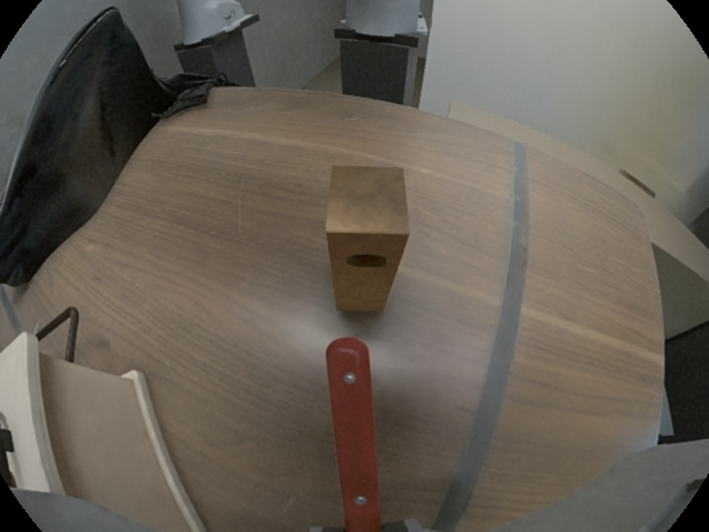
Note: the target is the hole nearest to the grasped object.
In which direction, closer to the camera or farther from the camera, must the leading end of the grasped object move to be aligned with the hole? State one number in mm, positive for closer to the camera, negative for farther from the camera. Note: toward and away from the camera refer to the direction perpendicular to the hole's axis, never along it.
+1.3

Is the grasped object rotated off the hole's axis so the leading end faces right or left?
Left

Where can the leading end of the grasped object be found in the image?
(346, 337)

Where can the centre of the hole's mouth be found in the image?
(366, 260)

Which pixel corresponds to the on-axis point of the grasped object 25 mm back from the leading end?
(351, 399)

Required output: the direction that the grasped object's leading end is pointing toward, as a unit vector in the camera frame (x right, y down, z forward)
[-0.08, -0.90, 0.43]

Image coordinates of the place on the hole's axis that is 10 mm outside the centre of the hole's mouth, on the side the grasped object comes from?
(366, 281)

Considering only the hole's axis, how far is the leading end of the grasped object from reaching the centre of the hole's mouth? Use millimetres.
34.1 mm

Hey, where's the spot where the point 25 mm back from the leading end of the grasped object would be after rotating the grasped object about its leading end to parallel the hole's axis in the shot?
(344, 400)

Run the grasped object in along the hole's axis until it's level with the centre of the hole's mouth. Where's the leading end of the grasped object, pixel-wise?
(348, 262)
